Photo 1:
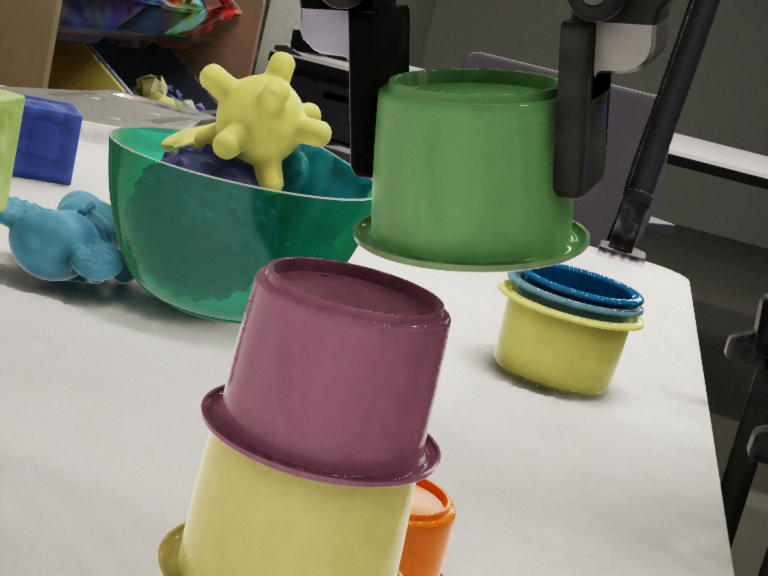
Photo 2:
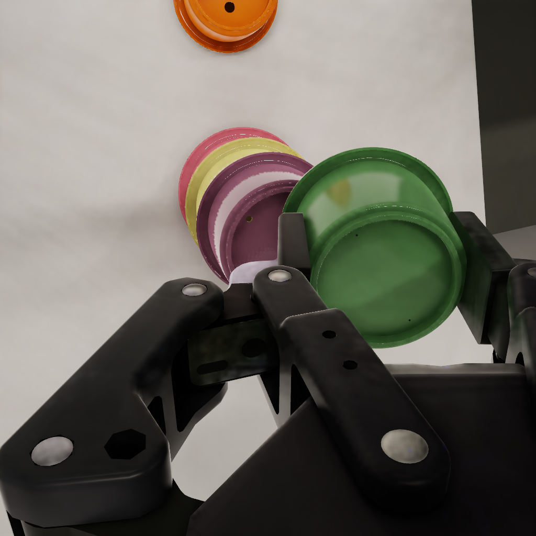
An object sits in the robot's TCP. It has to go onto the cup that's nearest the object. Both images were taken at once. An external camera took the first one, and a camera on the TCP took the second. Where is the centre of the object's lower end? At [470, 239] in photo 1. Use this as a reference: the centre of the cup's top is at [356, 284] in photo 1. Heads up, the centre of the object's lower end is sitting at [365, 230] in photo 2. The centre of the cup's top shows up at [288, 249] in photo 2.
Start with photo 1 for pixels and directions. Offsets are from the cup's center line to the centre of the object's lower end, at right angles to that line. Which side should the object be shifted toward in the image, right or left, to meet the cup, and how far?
Left, 23 mm
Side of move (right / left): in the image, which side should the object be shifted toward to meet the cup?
Left
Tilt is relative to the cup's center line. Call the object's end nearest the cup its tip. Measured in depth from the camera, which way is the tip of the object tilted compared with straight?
Away from the camera
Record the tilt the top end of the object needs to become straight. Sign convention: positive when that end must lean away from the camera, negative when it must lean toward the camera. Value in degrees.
6°
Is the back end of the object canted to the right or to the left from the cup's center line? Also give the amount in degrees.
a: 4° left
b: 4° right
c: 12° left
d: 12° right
c
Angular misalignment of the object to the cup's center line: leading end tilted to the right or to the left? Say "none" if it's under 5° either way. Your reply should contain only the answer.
right
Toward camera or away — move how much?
2 mm toward the camera.
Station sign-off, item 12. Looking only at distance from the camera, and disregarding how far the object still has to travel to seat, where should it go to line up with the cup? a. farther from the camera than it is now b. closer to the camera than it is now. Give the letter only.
b
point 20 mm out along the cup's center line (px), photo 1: [376, 202]
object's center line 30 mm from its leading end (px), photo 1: [475, 111]
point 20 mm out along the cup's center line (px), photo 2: [301, 265]
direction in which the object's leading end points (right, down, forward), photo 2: [0.00, -0.44, 0.90]
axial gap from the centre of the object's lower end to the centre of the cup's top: 17 mm
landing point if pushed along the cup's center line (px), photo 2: [349, 219]
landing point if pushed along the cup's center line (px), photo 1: [453, 306]
